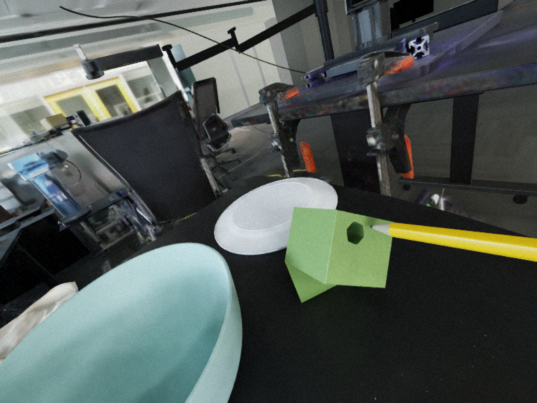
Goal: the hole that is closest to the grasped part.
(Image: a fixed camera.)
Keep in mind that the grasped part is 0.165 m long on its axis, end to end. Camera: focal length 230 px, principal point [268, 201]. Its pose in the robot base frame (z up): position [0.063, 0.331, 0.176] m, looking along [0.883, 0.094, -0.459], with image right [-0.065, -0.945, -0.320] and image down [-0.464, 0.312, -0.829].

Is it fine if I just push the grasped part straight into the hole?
No. Swing the grasped part's rear end 5° to the near side, pivoting on its leading end. Shift the grasped part 5 mm toward the bottom of the picture and 6 mm to the near side. Then push it straight in.
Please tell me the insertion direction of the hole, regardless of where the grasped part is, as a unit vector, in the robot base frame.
[0.85, 0.43, -0.30]
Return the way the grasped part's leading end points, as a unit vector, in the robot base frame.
[0.83, 0.50, -0.25]
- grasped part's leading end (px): [370, 226]
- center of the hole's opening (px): [355, 233]
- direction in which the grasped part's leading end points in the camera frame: [-0.44, -0.02, 0.90]
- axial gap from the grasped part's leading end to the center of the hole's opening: 4 mm
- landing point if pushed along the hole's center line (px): [364, 225]
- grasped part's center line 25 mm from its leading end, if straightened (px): [410, 232]
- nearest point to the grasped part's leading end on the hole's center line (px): [360, 234]
